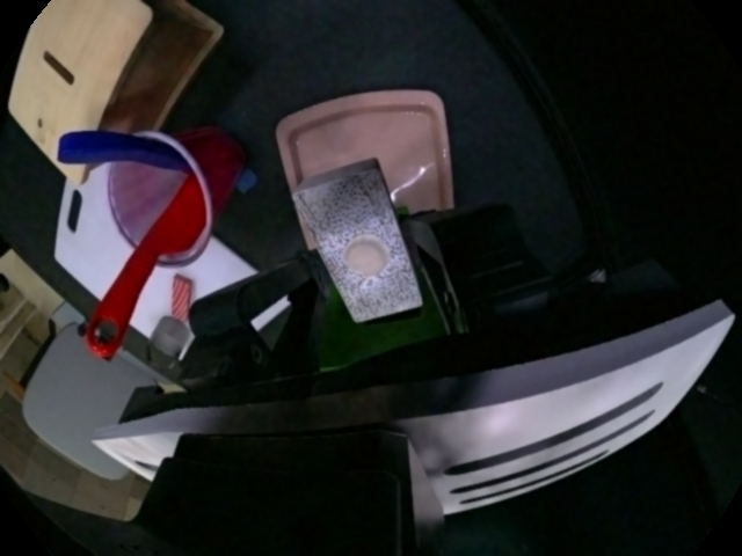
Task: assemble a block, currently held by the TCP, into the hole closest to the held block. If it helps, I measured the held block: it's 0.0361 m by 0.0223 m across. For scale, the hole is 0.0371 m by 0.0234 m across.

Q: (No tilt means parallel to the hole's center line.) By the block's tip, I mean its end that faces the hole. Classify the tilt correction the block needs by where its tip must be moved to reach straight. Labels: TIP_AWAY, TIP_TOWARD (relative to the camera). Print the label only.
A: TIP_AWAY
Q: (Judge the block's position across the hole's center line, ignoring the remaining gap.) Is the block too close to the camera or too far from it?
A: Too close
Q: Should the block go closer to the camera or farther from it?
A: Farther
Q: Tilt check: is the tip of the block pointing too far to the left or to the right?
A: right
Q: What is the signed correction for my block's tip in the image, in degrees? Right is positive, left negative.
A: -8°
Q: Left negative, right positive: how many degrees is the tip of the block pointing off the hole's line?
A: 8°
